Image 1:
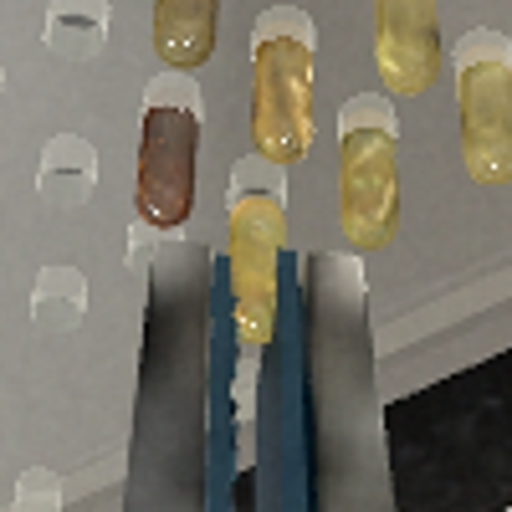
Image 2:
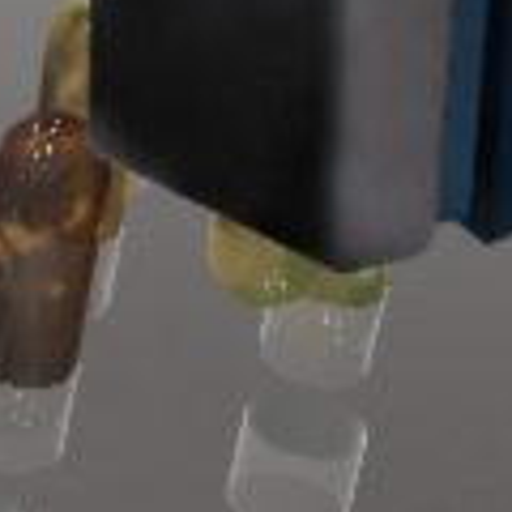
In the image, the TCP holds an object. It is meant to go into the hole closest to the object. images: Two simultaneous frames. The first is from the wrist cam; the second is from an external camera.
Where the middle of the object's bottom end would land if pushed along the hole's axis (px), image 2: (239, 372)
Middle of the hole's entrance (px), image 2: (306, 422)
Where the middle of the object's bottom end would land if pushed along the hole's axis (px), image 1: (258, 175)
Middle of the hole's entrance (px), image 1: (257, 207)
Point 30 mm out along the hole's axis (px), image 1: (251, 414)
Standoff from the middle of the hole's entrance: 5 mm

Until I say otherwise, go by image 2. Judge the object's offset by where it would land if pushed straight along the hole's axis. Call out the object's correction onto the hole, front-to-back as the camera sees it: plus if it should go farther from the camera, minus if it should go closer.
-3 mm

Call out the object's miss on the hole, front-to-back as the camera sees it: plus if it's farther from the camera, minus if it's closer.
+3 mm

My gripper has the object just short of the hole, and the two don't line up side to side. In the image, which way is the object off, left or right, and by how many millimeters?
Left, 4 mm

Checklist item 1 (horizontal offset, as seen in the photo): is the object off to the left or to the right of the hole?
Left
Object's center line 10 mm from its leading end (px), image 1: (255, 270)
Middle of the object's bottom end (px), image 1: (257, 204)
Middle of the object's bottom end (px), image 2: (255, 299)
